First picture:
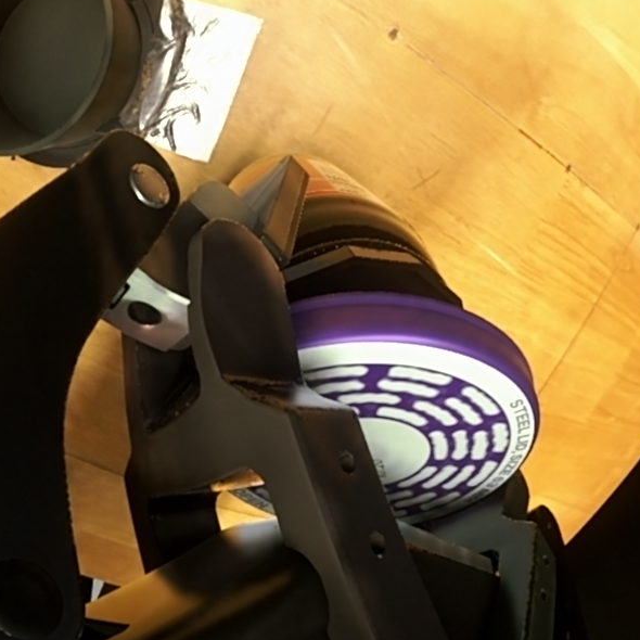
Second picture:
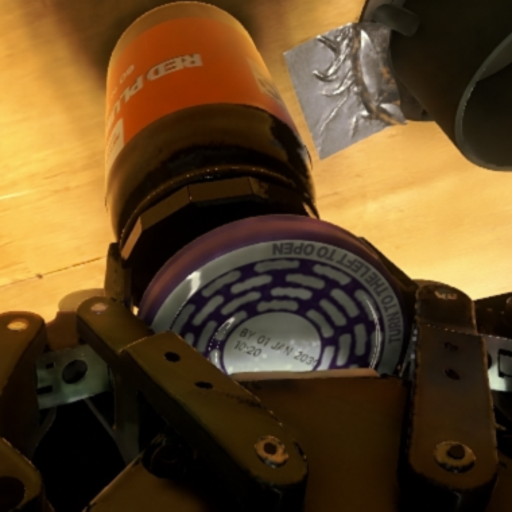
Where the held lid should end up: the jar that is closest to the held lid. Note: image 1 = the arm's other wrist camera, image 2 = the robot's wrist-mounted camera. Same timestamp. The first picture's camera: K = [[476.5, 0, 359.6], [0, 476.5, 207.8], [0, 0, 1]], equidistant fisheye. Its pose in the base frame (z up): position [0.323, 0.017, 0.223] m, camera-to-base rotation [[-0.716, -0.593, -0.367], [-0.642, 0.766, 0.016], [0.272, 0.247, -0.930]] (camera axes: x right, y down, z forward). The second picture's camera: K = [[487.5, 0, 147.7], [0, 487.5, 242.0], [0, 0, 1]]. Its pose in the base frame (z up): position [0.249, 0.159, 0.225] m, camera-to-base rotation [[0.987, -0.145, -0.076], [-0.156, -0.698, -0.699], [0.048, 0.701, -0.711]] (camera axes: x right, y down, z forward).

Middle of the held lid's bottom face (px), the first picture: (364, 424)
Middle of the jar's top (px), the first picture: (358, 373)
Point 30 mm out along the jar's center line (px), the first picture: (401, 456)
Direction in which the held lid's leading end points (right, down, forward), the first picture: [-0.02, -0.46, 0.89]
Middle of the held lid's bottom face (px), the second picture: (264, 334)
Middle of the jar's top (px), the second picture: (225, 274)
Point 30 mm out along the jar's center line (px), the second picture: (244, 364)
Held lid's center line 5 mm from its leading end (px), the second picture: (269, 346)
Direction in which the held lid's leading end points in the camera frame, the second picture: [-0.03, -0.43, 0.90]
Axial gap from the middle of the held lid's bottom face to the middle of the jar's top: 22.6 mm
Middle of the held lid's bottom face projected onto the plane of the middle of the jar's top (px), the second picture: (247, 269)
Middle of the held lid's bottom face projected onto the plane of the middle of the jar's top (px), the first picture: (337, 363)

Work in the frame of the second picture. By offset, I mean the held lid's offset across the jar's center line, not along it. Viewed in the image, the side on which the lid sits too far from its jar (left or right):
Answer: Right

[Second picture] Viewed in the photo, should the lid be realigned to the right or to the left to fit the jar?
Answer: Left

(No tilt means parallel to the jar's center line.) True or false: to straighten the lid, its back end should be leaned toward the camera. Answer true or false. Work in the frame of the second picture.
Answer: false

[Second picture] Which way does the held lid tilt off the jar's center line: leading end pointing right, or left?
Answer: Left

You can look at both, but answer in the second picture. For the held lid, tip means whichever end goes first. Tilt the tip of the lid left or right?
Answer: Right
